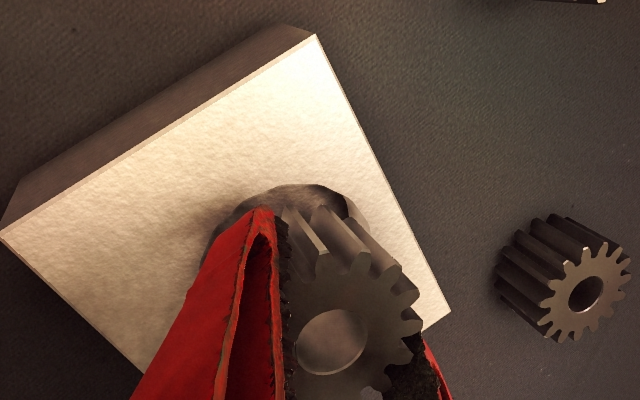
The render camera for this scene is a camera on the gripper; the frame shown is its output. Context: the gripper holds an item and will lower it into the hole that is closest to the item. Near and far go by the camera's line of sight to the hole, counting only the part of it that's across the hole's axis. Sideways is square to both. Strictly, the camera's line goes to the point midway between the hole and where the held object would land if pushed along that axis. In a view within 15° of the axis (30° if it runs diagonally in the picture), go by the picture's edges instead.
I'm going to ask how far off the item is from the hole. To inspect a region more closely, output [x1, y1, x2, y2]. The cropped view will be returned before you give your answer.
[150, 100, 450, 400]
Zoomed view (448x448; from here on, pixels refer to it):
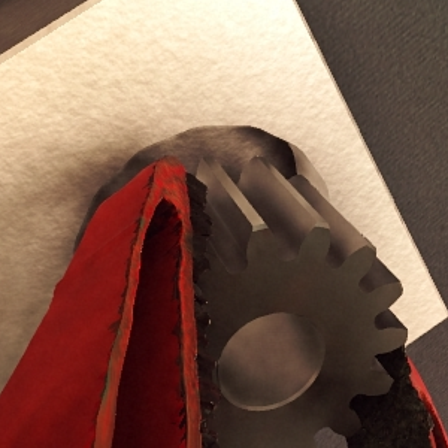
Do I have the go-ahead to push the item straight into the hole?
No. Tilt the item's tail end 2.9° away from the camera, pivoting on its leading end. Shift the item 3 mm towards the camera. Then push it straight in.
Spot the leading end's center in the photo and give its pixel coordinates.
(219, 272)
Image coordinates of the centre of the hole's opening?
(210, 250)
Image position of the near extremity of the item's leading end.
(161, 172)
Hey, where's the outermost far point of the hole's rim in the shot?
(261, 339)
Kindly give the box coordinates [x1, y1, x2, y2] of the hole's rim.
[74, 125, 331, 361]
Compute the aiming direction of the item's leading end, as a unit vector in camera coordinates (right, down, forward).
[-0.32, -0.34, 0.88]
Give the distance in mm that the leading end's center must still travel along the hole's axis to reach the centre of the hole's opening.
3 mm
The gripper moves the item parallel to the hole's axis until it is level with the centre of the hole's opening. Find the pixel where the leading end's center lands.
(215, 264)
